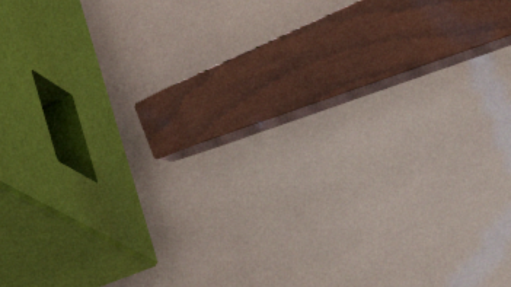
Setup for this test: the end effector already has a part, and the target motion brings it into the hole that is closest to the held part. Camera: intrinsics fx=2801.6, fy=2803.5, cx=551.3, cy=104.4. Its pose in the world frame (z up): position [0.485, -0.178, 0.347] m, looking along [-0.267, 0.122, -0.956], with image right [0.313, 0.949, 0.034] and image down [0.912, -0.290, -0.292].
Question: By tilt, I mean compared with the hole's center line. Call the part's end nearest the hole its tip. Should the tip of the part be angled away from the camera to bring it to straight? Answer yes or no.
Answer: yes

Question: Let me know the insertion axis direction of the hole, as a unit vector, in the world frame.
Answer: [0.00, -0.97, -0.23]

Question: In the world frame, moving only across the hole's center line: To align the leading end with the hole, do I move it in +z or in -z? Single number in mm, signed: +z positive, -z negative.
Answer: -3

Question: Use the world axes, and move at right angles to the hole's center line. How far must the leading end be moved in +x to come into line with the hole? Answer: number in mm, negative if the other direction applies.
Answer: -5

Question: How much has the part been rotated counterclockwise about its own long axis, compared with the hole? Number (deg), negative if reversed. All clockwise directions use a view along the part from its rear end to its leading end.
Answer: 12

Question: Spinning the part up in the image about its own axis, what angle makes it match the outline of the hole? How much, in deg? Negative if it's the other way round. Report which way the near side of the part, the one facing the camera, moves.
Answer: 12

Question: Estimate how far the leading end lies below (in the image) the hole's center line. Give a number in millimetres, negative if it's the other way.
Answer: 4

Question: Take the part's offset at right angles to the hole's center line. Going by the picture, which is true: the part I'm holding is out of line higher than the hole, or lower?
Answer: lower

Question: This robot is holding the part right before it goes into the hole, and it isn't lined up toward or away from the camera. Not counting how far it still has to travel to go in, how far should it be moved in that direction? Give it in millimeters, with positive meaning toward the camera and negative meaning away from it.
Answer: -4 mm

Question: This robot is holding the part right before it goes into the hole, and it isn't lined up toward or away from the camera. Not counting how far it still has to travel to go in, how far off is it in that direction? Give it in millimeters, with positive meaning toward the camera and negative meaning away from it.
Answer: +4 mm

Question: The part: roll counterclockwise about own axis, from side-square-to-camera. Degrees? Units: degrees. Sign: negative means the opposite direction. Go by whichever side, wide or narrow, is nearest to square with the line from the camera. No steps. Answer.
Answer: -6

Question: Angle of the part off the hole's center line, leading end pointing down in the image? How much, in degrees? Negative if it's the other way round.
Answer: 1

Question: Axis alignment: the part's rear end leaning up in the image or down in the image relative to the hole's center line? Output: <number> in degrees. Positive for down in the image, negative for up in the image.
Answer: -1

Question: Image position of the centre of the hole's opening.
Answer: (65, 127)

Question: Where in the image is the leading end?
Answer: (152, 133)

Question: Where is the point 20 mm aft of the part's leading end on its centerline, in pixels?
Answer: (319, 67)

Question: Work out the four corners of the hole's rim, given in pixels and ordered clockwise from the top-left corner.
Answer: (30, 68), (72, 95), (98, 183), (57, 160)

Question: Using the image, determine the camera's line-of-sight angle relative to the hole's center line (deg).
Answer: 75 deg

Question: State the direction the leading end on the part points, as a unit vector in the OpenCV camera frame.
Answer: [-0.93, 0.37, 0.04]

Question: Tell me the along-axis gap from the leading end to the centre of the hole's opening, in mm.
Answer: 10 mm

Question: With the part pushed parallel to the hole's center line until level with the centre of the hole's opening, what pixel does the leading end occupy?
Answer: (68, 165)
